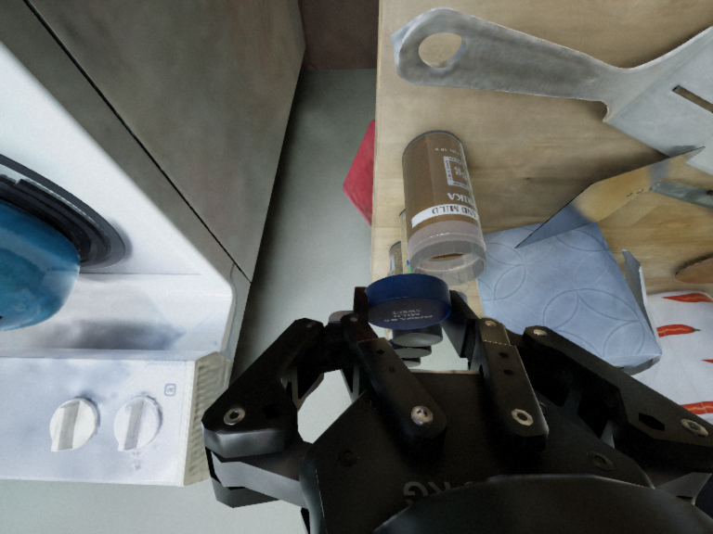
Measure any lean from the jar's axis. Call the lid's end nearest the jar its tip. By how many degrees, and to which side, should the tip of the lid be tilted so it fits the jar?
2° to the right

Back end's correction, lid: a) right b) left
b

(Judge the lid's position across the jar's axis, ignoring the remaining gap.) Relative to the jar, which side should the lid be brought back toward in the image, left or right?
Right

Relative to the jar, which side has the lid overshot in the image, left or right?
Left

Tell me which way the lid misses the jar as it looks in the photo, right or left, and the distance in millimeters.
Left, 26 millimeters
